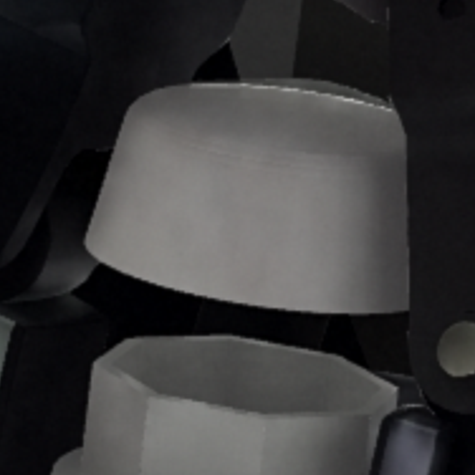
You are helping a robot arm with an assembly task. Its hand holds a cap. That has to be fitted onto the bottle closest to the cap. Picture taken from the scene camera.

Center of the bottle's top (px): [247, 375]
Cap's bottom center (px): [265, 264]
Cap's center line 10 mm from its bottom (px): [282, 158]
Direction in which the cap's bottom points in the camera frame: [-0.16, 0.97, 0.20]
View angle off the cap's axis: 77°
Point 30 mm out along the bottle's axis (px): [288, 55]
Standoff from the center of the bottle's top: 10 mm
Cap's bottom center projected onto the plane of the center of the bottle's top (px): [252, 369]
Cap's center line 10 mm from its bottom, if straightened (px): [279, 158]

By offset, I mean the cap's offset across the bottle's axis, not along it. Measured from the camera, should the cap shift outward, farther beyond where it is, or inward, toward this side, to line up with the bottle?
Inward

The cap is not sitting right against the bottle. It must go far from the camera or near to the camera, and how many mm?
Near to the camera, by 2 mm.

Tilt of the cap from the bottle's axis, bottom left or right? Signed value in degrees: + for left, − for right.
+2

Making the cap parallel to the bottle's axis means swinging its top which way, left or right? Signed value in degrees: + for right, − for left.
-2
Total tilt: 2°
